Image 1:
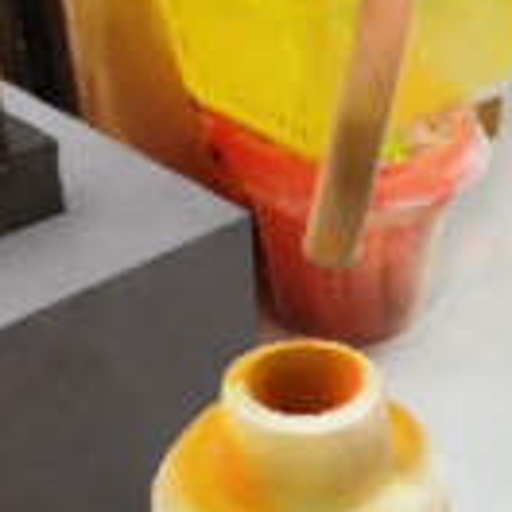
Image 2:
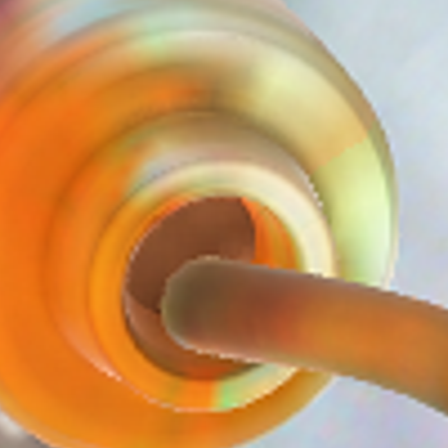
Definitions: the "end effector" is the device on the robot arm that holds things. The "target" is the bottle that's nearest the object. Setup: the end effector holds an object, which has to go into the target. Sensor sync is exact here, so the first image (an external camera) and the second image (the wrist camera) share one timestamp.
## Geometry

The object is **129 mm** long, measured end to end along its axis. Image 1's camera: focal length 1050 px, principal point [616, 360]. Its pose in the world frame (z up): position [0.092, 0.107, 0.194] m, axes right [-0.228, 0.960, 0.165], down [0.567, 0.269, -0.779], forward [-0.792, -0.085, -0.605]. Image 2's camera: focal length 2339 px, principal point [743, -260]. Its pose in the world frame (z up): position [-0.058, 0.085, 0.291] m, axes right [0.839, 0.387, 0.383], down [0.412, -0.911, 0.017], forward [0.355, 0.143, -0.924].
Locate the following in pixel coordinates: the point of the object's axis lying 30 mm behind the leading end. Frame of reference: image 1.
[351, 53]

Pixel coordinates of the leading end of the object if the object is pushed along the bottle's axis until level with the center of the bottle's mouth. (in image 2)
[165, 249]

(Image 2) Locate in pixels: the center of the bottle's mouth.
[216, 286]

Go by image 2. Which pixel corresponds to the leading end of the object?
[202, 301]

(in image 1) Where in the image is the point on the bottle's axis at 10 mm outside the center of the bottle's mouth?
[303, 321]

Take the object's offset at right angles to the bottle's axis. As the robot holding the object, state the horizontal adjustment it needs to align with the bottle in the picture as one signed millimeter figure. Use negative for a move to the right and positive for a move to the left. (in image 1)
+3.5 mm

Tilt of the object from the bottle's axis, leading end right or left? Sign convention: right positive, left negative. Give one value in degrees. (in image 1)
-4

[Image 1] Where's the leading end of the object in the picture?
[330, 255]

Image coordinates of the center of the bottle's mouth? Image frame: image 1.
[304, 380]

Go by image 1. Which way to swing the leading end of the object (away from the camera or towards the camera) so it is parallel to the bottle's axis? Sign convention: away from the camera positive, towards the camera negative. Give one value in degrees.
-10

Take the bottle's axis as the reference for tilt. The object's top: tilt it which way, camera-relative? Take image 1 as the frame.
Away from the camera.

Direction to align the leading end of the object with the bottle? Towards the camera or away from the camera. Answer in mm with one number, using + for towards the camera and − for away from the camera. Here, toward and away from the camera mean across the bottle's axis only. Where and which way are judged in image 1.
3.9

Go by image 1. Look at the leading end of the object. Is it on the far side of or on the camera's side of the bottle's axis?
Far side

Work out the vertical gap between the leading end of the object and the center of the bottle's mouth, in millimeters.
17.5 mm

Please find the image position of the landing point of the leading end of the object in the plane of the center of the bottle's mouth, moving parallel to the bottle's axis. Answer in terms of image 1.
[330, 362]

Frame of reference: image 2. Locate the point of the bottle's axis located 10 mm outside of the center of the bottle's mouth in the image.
[238, 316]

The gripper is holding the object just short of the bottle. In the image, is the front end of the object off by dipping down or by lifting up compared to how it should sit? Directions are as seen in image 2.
down

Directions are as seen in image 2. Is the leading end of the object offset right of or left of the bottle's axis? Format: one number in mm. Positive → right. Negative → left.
-4.0

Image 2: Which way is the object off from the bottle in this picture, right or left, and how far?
Left, 4.0 mm
